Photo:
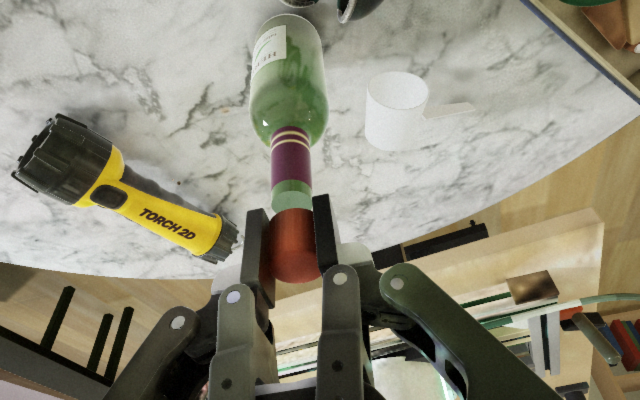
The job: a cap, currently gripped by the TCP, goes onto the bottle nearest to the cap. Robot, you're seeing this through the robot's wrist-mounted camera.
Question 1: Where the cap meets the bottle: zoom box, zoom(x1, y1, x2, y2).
zoom(210, 170, 380, 340)
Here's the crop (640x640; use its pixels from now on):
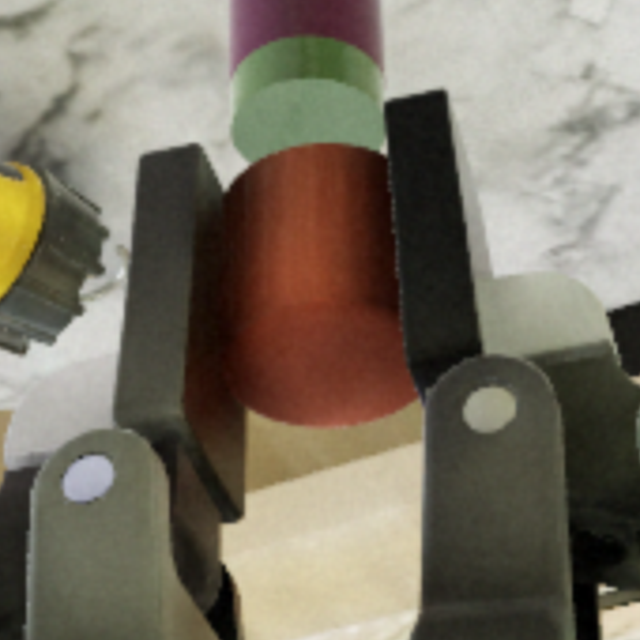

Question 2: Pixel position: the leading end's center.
(324, 213)

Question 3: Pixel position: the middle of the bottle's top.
(309, 132)

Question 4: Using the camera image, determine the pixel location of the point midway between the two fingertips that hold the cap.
(317, 177)

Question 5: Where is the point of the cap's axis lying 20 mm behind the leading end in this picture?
(330, 355)

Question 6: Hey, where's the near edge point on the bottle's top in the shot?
(307, 77)

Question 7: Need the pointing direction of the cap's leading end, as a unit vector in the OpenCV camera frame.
[-0.07, -0.70, 0.71]

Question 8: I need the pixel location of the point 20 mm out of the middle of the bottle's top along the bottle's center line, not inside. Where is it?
(312, 254)

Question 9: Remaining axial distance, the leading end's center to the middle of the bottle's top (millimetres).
23.3 mm

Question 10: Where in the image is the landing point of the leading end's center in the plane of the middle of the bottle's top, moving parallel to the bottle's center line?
(319, 67)

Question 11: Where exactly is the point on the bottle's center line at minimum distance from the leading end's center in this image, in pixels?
(312, 276)

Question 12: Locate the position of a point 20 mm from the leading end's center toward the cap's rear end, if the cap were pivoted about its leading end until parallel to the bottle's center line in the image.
(329, 361)

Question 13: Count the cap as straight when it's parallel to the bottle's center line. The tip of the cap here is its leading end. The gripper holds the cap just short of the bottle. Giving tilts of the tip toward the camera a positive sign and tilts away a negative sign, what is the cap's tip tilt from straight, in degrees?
-3°

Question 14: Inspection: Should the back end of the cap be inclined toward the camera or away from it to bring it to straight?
The back end should be inclined 3° away from the camera.

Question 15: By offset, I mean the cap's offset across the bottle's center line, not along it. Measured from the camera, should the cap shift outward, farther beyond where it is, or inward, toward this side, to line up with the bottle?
Outward

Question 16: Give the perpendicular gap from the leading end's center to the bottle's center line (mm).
12.4 mm
